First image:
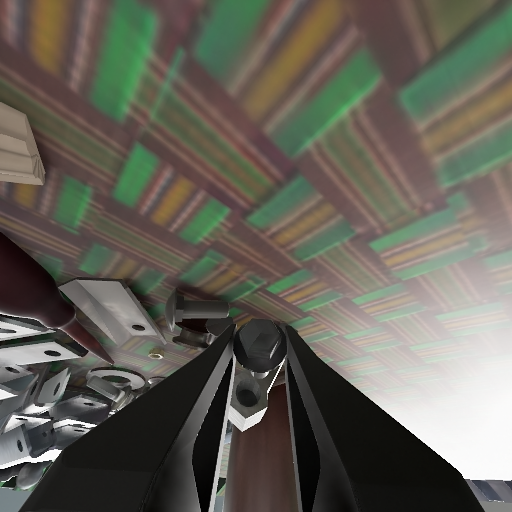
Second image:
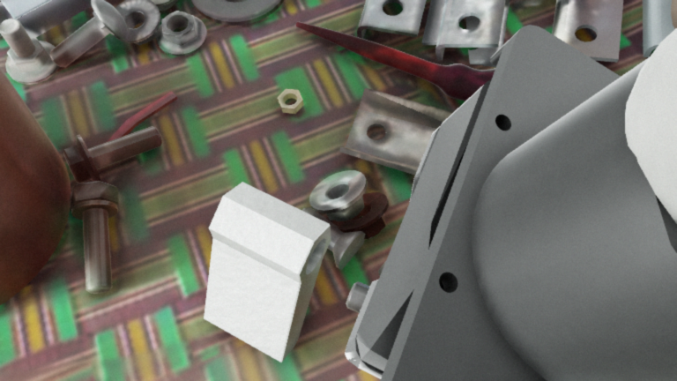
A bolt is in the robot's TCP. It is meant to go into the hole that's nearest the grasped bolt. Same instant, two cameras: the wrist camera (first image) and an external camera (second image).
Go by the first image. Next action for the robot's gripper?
Swing the bolt's rear end 6° right, pivoting on its leading end. Move the bolt 2.6 mm left and 7.7 mm closer to the camera. Then push it straight in.
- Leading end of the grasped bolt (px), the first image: (259, 369)
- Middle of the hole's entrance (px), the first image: (248, 392)
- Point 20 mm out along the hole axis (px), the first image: (251, 380)
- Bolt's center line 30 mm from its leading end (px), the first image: (260, 340)
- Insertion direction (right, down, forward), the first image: [-0.10, 0.72, 0.69]
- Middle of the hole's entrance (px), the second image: (316, 256)
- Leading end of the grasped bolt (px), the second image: (350, 293)
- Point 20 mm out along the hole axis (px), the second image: (365, 281)
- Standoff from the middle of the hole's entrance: 16.1 mm
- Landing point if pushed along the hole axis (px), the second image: (311, 273)
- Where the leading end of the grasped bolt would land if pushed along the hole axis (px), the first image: (256, 379)
